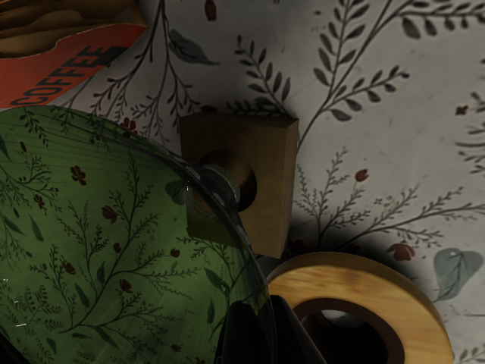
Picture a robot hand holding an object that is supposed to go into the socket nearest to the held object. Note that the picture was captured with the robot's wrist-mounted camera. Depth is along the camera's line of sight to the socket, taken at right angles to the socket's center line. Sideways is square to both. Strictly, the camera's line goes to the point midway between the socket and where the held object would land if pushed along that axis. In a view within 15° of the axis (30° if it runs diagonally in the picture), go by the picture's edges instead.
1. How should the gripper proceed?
Swing the object's rear end 6 degrees further from the camera, pivoting on its leading end. Move the object 4.4 mm nearer to the camera. Then push it straight in.

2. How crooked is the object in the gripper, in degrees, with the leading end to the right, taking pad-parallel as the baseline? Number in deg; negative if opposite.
21

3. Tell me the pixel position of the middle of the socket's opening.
[224, 182]

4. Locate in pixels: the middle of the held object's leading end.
[213, 191]

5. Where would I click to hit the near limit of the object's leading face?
[233, 175]

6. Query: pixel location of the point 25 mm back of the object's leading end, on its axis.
[190, 211]

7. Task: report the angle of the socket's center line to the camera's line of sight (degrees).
34

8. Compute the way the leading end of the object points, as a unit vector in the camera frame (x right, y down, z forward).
[0.29, -0.31, 0.90]

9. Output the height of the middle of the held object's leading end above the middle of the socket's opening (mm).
7.4

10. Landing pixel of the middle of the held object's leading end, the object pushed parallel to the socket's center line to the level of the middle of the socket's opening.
[219, 186]
